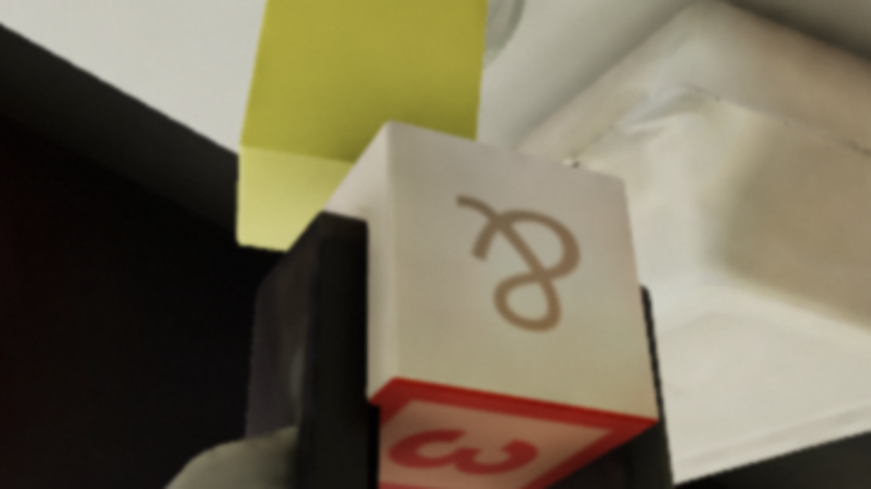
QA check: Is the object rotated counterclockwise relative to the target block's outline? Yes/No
No
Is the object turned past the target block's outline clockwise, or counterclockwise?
clockwise
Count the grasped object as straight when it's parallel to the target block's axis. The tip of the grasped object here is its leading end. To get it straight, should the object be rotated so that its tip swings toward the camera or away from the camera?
Toward the camera
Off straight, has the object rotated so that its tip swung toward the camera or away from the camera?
Away from the camera
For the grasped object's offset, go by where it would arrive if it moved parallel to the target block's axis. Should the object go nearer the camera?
No
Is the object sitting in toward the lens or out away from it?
in
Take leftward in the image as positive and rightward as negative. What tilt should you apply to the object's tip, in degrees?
-7°
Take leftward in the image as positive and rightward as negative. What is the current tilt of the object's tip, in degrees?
7°
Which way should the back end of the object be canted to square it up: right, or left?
It should be canted left.
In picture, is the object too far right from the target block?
Yes
